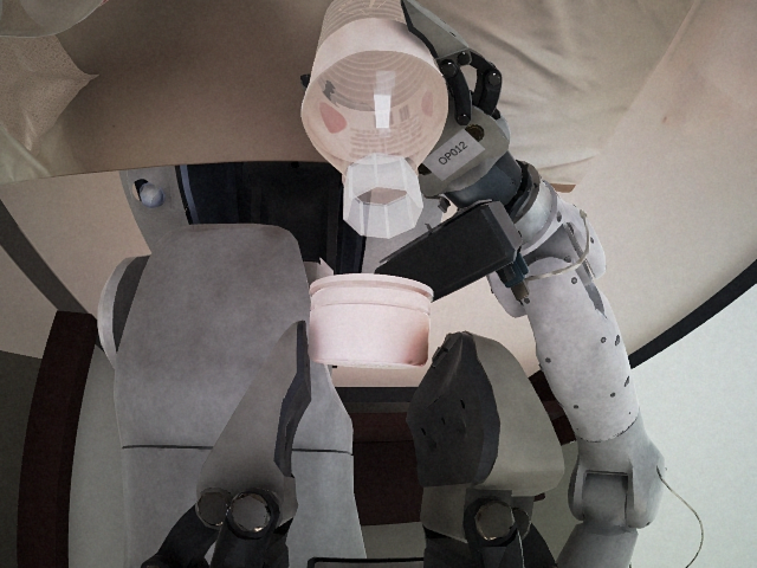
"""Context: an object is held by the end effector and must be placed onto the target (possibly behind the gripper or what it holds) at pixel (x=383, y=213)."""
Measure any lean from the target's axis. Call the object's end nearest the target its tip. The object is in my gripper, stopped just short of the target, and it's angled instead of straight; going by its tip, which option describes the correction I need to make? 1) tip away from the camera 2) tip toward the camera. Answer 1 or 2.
1
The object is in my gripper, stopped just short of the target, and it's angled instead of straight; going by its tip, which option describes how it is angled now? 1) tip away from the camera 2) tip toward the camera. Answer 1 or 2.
2
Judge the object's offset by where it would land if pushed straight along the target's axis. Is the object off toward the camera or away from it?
toward
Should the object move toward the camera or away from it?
away
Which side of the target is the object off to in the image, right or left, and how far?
Left, 5.1 mm
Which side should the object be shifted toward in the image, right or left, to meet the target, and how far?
Right, 5.1 mm
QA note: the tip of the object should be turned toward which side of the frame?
Left
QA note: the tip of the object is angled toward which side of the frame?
Right
